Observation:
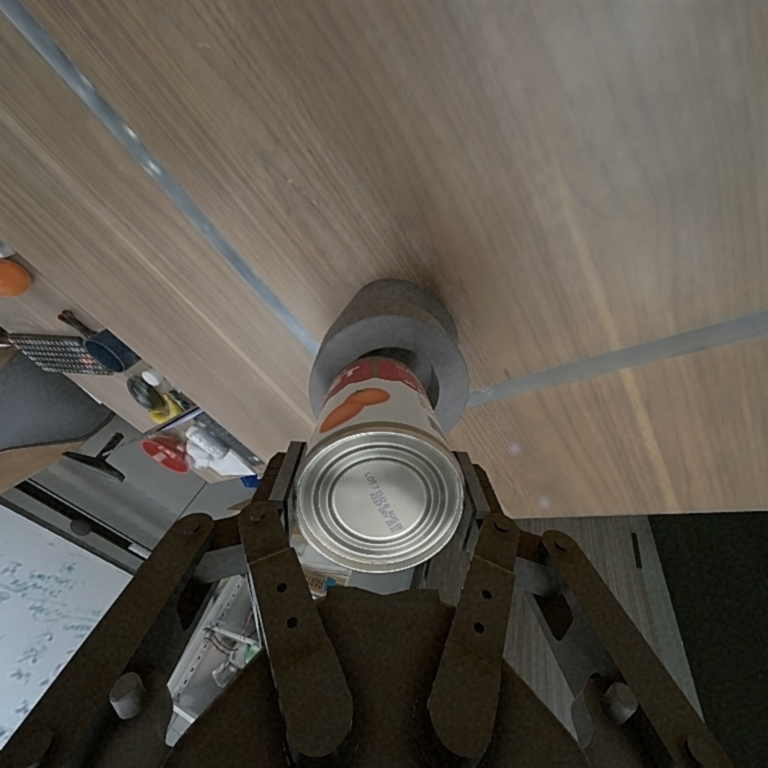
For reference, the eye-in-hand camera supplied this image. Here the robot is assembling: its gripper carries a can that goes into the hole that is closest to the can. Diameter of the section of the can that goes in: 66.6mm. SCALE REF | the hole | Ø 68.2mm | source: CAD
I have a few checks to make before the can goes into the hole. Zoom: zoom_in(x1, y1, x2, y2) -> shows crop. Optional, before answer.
zoom_in(140, 280, 510, 650)
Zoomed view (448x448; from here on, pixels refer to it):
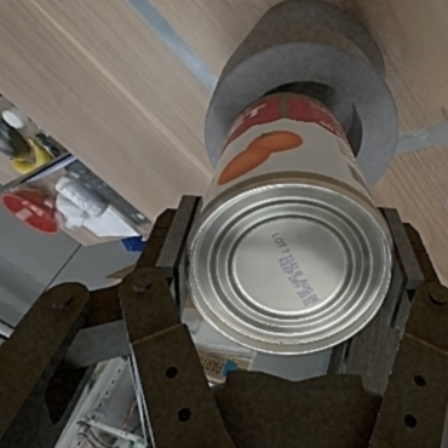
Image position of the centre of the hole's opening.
(302, 138)
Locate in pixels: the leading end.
(286, 150)
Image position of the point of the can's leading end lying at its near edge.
(280, 92)
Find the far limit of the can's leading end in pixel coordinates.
(292, 203)
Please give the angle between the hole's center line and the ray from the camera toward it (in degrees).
28
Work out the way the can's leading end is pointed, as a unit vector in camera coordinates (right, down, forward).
[-0.03, -0.33, 0.94]
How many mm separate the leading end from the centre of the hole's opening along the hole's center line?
5.0 mm
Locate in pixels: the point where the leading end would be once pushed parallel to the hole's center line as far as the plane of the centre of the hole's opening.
(286, 146)
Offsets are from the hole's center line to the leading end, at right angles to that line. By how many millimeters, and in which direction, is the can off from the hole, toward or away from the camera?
3.7 mm away from the camera
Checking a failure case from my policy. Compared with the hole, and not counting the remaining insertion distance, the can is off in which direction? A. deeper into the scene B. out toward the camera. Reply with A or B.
A
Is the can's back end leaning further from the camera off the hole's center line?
no
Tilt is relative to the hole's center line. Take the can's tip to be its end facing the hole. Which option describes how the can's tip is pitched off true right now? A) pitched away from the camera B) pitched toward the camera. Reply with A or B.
A
